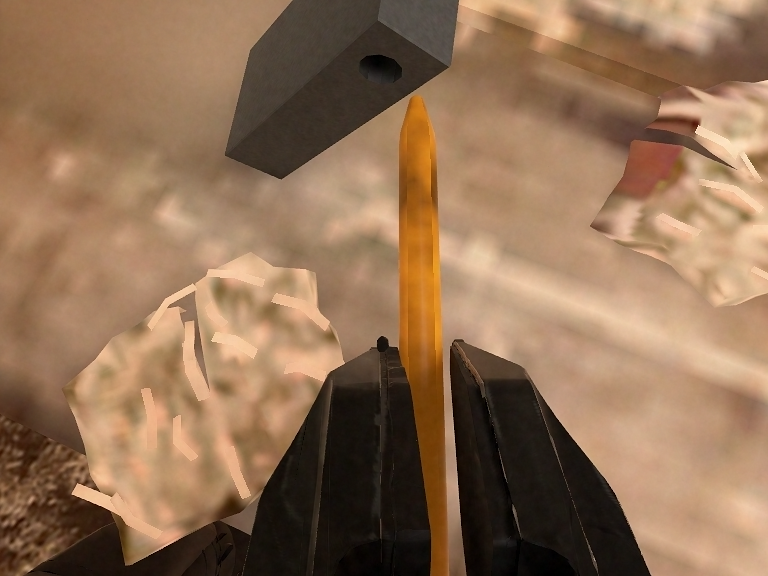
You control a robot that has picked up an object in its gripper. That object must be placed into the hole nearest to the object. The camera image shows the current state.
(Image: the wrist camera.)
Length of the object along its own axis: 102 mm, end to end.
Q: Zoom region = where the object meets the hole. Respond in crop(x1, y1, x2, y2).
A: crop(300, 40, 500, 240)
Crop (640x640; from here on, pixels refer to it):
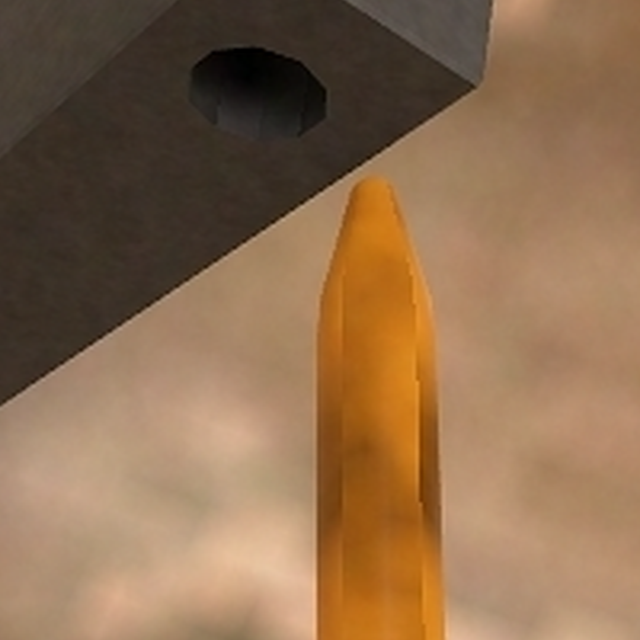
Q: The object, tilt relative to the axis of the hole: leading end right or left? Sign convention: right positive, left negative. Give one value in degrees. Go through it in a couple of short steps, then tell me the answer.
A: Leading end at [372, 183]
20 mm back along its center line: [376, 445]
If it were straight, that would be at [334, 450]
The difference has a component of 40.2 px right
At about 15.7 px/mm, that's 40.2 / 15.7 = 2.6 mm
Its tail end leans asin(2.6 / 20) = 7° that way, so its leading end points left
Answer: -7
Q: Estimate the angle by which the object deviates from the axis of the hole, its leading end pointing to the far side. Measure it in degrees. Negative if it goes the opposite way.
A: 4
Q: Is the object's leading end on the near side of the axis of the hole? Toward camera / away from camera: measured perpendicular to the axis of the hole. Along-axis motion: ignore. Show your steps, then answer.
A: Leading end at [372, 183], hole at [256, 95]
Gap along the axis ≈ 7.4 mm
Pushed straight in, it lands at [385, 90]
Its miss has a component of 26.0 px to the near side
Scale that way ≈ 9.41 px/mm
Offset = 26.0 / 9.41 = 2.8 mm
Answer: yes
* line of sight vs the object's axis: 52 degrees
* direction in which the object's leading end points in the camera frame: [0.01, -0.94, 0.34]
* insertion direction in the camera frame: [0.14, -0.95, 0.29]
